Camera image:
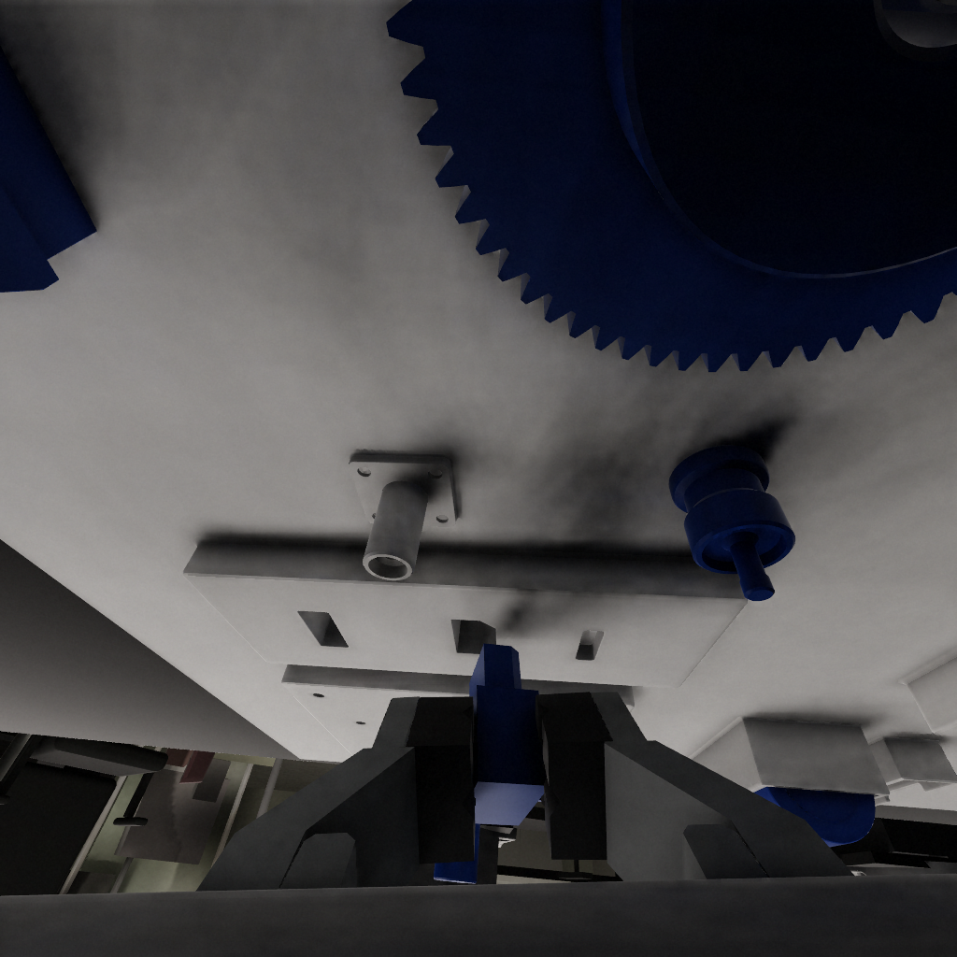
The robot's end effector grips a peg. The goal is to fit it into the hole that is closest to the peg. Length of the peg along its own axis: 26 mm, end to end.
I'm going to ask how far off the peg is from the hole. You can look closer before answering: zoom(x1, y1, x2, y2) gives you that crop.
zoom(310, 480, 670, 840)
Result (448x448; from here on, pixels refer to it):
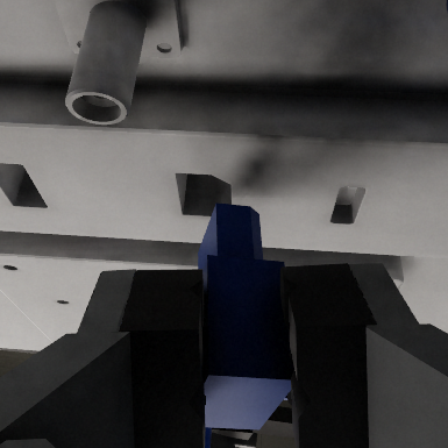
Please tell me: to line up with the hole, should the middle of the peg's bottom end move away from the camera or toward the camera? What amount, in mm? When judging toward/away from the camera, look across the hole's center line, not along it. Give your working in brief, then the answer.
Leading end at (228, 230), hole at (205, 197)
Gap along the axis ≈ 7.5 mm
Pushed straight in, it lands at (230, 190)
Its miss has a component of 8.9 px toward the camera
Scale that way ≈ 2.26 px/mm
Offset = 8.9 / 2.26 = 3.9 mm
=> away, 3.9 mm
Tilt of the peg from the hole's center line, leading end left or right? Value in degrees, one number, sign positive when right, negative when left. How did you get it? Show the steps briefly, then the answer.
Leading end at (228, 230)
20 mm back along its center line: (234, 355)
If it were straight, that would be at (222, 361)
The difference has a component of 11.0 px right
At about 6.57 px/mm, that's 11.0 / 6.57 = 1.7 mm
Its rear end leans asin(1.7 / 20) = 5° that way, so its leading end points left
=> -5
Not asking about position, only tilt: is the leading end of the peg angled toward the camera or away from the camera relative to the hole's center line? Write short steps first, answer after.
If it were straight, the peg would be seen about 69° from end-on
It's seen about 60° from end-on
Its rear end leans 69 - 60 = 9° toward the camera, so its leading end points away from the camera
=> away
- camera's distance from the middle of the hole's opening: 11.6 cm
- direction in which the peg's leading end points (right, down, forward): [-0.01, -0.62, 0.79]
